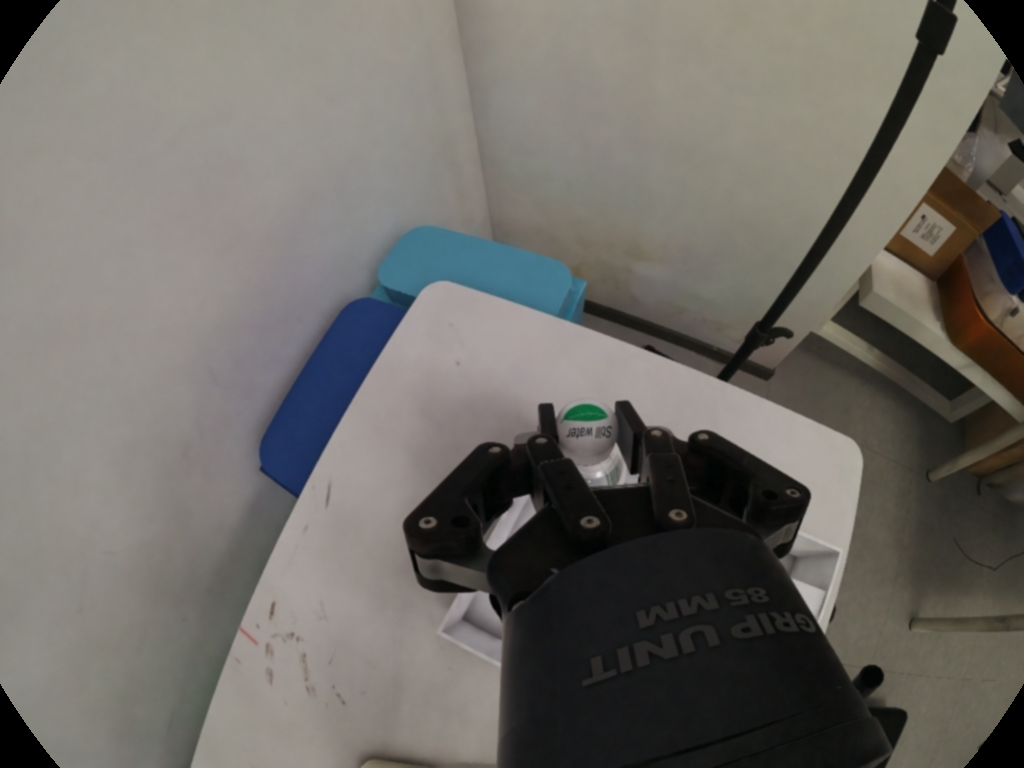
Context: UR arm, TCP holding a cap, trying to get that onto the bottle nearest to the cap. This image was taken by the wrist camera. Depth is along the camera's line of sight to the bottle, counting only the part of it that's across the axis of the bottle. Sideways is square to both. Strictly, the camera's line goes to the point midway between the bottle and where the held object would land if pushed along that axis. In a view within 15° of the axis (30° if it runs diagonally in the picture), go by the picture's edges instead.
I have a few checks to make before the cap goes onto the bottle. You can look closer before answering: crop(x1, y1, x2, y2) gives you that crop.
crop(520, 350, 650, 480)
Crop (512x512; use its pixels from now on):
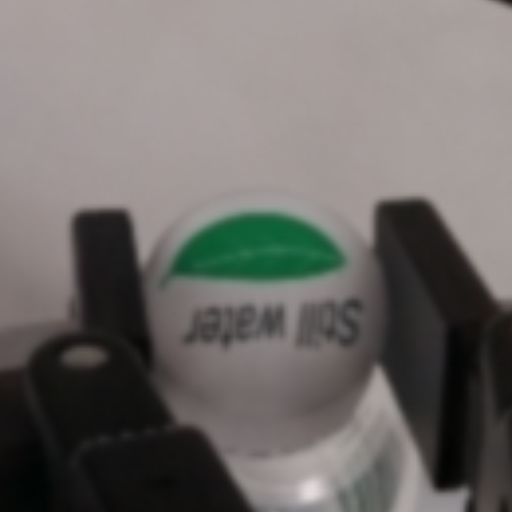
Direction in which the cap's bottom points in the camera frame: [0.06, 0.48, 0.88]
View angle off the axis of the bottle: 17 deg
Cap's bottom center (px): (252, 343)
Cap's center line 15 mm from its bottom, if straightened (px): (264, 309)
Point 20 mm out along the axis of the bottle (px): (315, 321)
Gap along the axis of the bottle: 4.2 mm
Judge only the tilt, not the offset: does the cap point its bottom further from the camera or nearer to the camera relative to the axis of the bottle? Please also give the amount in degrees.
Nearer, 5 deg
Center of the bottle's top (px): (296, 365)
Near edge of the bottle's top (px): (263, 452)
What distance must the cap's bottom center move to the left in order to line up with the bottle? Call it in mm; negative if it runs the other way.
-6.5
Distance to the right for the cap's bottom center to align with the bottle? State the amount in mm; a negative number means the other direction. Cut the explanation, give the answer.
6.5
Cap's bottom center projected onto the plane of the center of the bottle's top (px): (250, 352)
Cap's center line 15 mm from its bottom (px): (265, 300)
